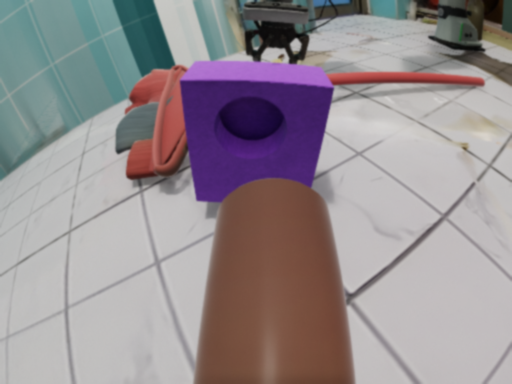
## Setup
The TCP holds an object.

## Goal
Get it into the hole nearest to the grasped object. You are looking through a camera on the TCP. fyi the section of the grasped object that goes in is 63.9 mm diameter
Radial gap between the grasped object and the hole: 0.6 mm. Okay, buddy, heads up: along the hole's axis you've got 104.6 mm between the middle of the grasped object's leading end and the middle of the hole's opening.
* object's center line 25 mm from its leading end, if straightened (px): (274, 254)
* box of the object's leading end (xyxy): [219, 177, 326, 247]
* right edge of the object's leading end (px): (325, 218)
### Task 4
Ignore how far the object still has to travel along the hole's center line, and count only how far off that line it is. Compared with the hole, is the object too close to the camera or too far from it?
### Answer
Too close
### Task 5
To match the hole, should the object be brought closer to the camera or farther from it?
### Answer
Farther
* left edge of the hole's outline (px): (214, 129)
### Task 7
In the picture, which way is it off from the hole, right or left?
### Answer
right
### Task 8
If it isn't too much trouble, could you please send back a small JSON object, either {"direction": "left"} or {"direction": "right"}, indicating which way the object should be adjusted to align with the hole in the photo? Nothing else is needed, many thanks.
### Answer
{"direction": "left"}
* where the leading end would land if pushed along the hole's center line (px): (269, 125)
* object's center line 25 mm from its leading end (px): (273, 254)
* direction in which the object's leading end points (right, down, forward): [0.03, -0.69, 0.72]
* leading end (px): (273, 217)
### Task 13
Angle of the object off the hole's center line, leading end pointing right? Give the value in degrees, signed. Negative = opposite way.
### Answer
0
